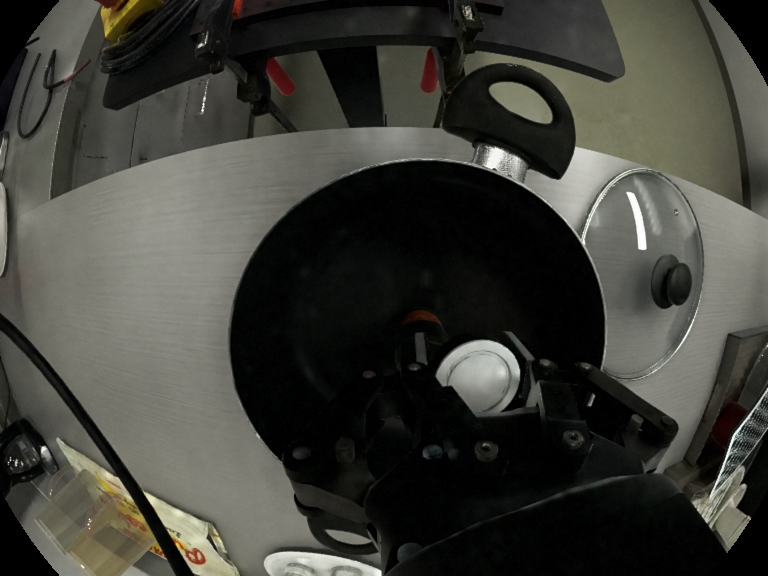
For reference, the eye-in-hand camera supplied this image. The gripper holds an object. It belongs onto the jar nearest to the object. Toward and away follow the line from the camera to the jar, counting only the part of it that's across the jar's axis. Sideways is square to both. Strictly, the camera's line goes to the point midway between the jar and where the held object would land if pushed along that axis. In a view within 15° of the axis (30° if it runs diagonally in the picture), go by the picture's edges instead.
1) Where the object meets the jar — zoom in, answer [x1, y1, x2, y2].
[360, 260, 540, 440]
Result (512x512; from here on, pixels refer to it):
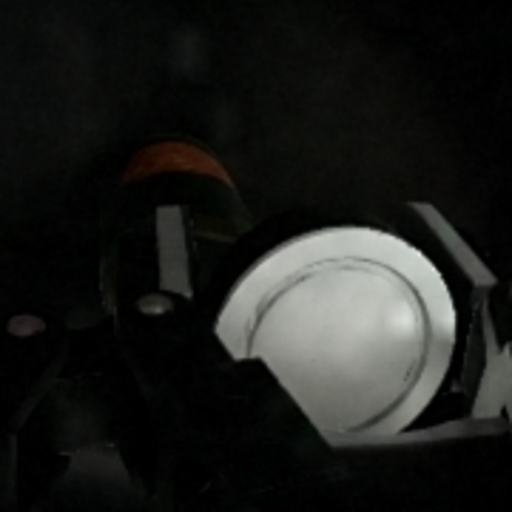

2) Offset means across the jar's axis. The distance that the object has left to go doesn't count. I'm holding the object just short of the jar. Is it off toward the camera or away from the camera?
It's off toward the camera.

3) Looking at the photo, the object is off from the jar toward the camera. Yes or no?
Yes

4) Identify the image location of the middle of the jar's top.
(195, 309)

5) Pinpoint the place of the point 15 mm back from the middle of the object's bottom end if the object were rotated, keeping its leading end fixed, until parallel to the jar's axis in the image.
(337, 357)

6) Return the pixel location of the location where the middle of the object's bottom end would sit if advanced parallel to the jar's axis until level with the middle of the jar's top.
(274, 244)

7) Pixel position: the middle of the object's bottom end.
(315, 317)

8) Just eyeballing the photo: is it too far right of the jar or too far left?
It's too far right.

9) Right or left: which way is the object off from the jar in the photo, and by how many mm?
Right, 20.5 mm

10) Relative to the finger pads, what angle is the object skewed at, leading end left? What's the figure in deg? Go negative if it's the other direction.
1

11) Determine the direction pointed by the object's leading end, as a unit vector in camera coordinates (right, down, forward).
[0.05, -0.11, 0.99]

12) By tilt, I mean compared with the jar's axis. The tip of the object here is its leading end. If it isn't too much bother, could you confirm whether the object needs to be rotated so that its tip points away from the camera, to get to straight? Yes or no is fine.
No

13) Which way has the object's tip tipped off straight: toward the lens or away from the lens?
Away from the lens, by 3°.

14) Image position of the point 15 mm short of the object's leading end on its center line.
(336, 353)

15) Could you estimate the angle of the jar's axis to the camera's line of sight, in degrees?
26 deg
